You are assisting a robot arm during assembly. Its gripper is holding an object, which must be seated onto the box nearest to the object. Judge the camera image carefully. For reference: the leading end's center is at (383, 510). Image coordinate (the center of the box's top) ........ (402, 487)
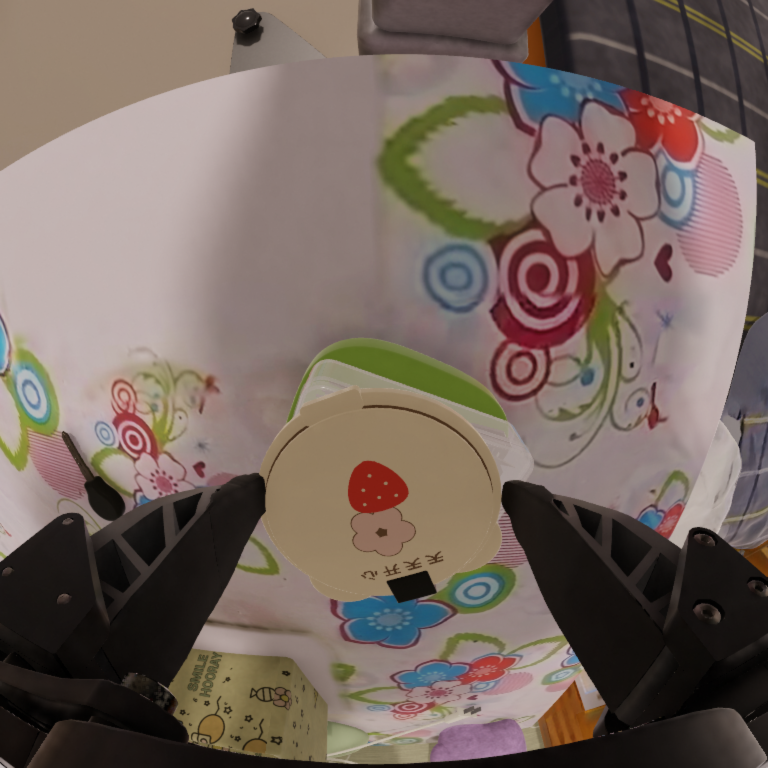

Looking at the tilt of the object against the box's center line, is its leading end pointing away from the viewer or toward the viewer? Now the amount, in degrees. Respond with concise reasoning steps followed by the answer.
If it were straight, the object would be seen about 42° from end-on
It's seen about 36° from end-on
Its tail end leans 42 - 36 = 6° toward the viewer, so its leading end points away from the viewer
Answer: Away, 6°
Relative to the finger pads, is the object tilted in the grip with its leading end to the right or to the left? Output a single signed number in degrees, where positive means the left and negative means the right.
0
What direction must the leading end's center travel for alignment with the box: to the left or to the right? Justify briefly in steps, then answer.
Leading end at (383, 510), box at (402, 487)
Gap along the axis ≈ 12.3 mm
Pushed straight on, it lands at (382, 487)
Its miss has a component of 20.1 px to the left
Scale that way ≈ 2.79 px/mm
Offset = 20.1 / 2.79 = 7.2 mm
Answer: Right
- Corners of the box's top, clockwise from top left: (306, 376), (543, 458), (470, 559), (266, 505)
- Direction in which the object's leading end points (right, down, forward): [-0.01, -0.29, 0.96]
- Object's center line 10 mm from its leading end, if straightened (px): (383, 531)
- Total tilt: 7°
